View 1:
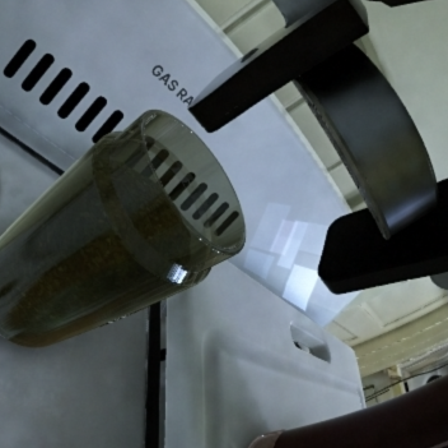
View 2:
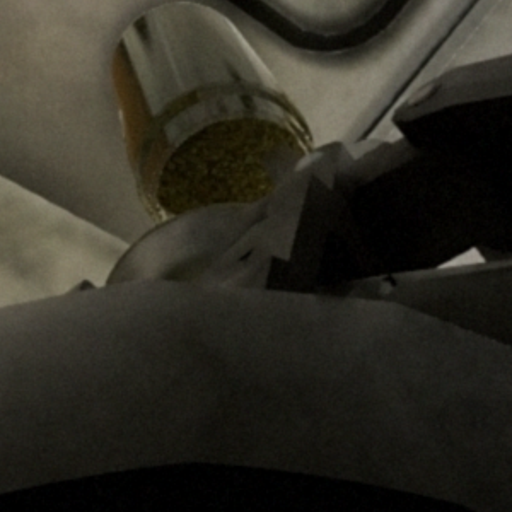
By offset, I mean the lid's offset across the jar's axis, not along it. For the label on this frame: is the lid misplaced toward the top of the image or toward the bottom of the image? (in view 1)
Bottom
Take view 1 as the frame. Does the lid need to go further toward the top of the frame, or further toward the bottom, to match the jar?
Further toward the top
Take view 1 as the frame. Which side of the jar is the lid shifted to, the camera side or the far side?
The far side, 3.9 mm.
